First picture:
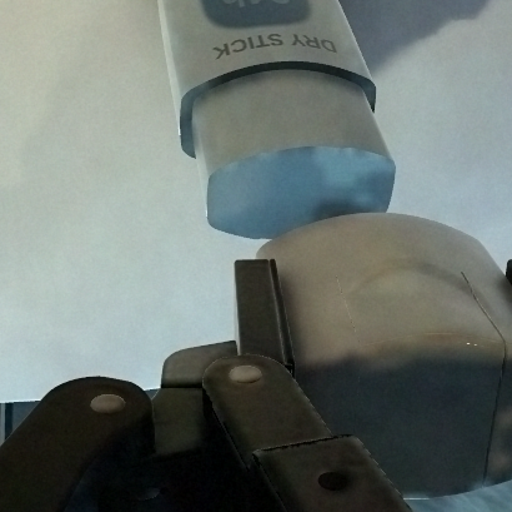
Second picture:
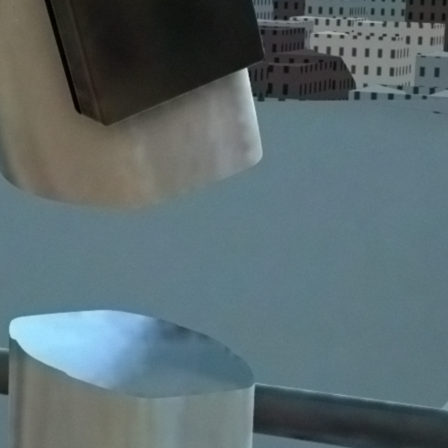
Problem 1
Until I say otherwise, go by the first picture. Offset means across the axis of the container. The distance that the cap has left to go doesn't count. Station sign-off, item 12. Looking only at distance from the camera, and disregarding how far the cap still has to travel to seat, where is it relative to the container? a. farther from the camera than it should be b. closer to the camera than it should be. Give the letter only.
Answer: a

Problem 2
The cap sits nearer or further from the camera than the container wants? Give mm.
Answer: Further, 5.9 mm.

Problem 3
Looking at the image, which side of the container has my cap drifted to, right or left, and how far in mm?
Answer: Right, 7.5 mm

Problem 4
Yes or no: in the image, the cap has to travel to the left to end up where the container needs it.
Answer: Yes

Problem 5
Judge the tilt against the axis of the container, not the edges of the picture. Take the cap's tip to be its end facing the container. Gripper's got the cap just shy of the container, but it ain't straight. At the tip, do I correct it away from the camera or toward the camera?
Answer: Toward

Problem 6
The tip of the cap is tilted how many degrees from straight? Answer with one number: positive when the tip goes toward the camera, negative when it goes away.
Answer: -19°

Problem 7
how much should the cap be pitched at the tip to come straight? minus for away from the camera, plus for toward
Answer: +19°
